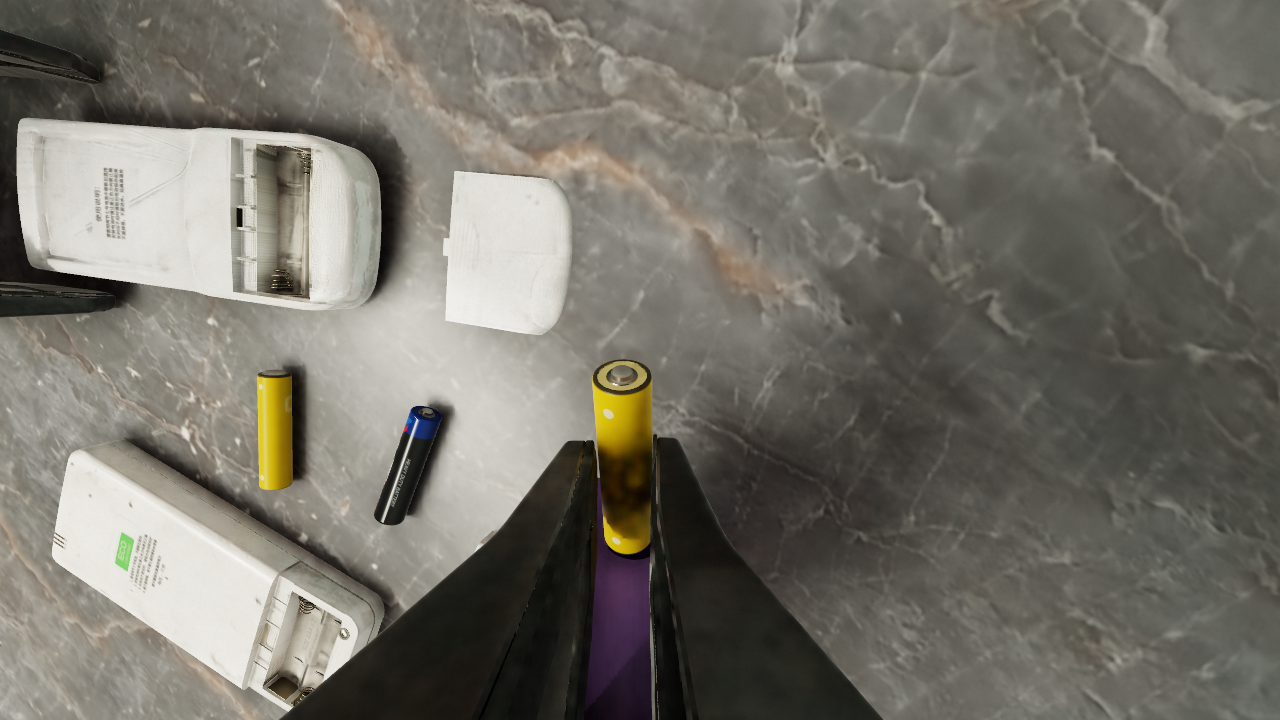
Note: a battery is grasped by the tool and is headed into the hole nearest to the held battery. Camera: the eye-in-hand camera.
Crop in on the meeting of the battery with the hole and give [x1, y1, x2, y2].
[510, 410, 740, 640]
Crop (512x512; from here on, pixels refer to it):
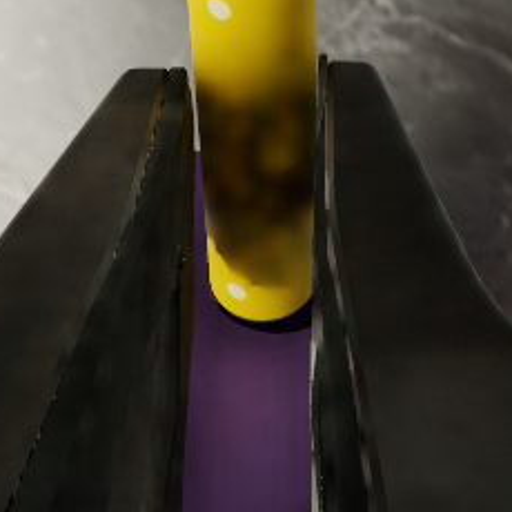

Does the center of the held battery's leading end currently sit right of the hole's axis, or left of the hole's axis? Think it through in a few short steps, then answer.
Leading end at [264, 283], hole at [279, 266]
Gap along the axis ≈ 2.4 mm
Pushed straight in, it lands at [264, 298]
Its miss has a component of 15.4 px left
Scale that way ≈ 10.25 px/mm
Offset = 15.4 / 10.25 = 1.5 mm
So: Left

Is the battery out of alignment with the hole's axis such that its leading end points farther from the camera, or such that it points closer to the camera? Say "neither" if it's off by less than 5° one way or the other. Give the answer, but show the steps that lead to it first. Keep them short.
If it were straight, the battery would be seen about 36° from end-on
It's seen about 37° from end-on
Its tail end leans 37 - 36 = 1° farther from the camera, so its leading end points closer to the camera
So: neither

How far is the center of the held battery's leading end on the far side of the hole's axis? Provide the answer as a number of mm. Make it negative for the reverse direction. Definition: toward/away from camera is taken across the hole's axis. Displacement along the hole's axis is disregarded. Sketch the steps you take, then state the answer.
Leading end at [264, 283], hole at [279, 266]
Gap along the axis ≈ 2.4 mm
Pushed straight in, it lands at [264, 298]
Its miss has a component of 32.2 px closer to the camera
Scale that way ≈ 8.76 px/mm
Offset = 32.2 / 8.76 = 3.7 mm
So: -3.7

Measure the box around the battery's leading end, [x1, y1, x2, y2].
[211, 240, 316, 329]

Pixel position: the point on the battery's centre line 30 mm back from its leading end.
[254, 47]

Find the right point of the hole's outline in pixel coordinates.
[354, 263]

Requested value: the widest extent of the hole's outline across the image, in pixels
152 px

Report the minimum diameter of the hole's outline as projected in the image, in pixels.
127 px

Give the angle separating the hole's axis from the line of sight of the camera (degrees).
36°

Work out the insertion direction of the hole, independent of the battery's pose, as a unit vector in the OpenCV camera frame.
[0.01, 0.81, 0.59]
